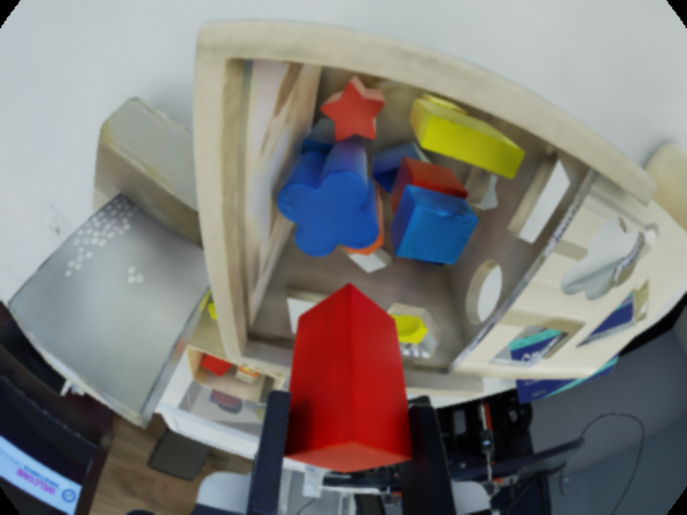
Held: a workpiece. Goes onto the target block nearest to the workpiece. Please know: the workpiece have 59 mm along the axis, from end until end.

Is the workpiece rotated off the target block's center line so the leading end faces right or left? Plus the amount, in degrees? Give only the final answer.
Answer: 4° left
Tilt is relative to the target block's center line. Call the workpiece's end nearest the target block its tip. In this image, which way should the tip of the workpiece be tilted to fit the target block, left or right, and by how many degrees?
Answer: Right, 4 degrees
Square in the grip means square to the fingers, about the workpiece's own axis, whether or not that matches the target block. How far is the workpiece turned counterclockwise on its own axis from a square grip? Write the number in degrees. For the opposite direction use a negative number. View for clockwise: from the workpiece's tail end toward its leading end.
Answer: -36
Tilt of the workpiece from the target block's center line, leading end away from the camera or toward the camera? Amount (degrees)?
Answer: 4° away
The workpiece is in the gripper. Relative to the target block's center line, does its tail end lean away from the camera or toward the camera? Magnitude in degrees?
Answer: 4° toward
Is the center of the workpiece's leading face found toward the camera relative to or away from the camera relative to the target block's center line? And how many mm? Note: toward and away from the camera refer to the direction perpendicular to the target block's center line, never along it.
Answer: 8 mm toward
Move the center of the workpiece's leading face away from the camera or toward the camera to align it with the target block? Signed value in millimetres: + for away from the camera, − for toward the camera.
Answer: 8
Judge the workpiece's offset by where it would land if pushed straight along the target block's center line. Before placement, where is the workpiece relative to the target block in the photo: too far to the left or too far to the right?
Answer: It's too far to the left.
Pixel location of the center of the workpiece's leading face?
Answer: [347, 317]
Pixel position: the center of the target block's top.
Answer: [362, 239]
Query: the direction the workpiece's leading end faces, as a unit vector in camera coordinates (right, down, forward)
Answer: [0.02, -0.58, 0.81]
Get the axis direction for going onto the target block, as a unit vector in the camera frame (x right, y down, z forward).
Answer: [0.09, -0.63, 0.77]
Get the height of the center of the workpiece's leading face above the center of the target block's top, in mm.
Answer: 67
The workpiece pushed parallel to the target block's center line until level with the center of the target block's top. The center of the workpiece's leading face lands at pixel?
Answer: [356, 227]
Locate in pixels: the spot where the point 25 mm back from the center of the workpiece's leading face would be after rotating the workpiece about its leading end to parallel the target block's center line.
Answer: [341, 370]
